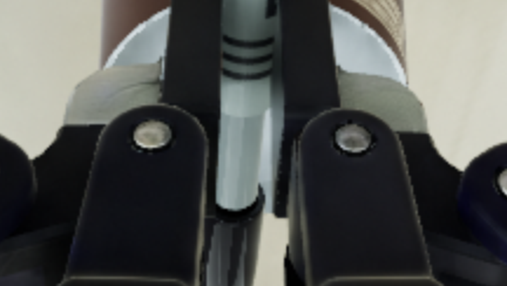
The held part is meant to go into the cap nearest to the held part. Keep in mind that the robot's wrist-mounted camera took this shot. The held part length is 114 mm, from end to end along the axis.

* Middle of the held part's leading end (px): (234, 191)
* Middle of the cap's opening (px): (233, 196)
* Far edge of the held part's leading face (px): (236, 173)
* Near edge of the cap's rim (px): (231, 217)
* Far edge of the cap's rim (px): (235, 175)
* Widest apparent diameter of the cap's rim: 52 px
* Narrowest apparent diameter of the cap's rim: 41 px
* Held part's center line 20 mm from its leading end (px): (240, 118)
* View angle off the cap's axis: 40°
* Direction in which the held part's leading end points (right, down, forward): [-0.11, 0.82, 0.56]
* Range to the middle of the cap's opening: 16.9 cm
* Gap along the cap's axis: 3.8 mm
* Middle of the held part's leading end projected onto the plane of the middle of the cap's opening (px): (233, 203)

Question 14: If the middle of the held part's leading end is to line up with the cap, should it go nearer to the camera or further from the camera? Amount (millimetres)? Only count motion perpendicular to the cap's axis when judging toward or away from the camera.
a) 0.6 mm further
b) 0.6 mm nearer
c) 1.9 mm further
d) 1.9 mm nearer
c

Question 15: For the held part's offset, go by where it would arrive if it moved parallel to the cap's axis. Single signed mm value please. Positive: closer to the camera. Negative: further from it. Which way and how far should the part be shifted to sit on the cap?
-1.9

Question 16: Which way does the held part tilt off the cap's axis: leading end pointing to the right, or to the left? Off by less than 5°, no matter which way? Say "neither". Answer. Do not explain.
neither
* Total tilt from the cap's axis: 1°
